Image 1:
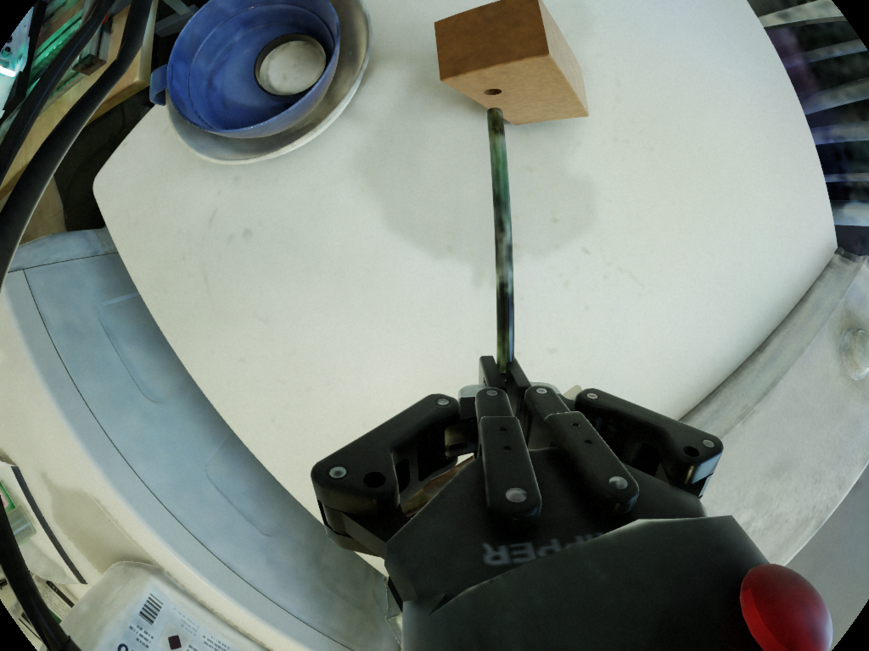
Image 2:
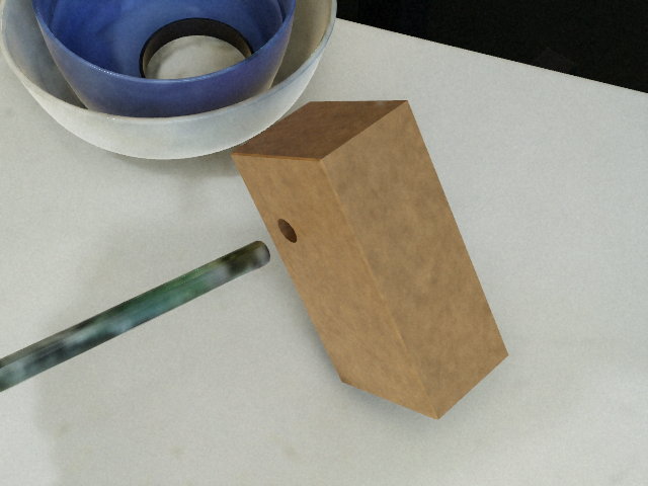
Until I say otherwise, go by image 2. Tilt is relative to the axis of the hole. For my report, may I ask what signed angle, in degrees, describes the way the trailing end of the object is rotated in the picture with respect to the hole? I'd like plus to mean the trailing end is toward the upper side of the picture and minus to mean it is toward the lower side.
+9°
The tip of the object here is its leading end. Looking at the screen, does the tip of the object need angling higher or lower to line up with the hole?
Higher
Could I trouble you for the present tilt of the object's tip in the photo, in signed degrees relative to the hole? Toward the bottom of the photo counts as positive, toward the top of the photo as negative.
+9°
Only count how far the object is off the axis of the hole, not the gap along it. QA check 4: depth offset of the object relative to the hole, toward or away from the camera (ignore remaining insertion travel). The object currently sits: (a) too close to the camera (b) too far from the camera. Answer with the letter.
b
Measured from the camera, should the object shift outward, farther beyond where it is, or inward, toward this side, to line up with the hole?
Inward
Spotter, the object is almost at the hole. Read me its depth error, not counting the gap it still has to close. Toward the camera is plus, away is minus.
-1.6 mm
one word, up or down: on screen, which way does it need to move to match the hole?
up
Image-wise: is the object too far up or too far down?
Too far down
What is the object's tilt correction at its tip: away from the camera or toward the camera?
The tip needs 8° toward the camera.
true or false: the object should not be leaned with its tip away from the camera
true
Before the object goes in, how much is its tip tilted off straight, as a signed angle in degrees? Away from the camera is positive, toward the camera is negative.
+8°
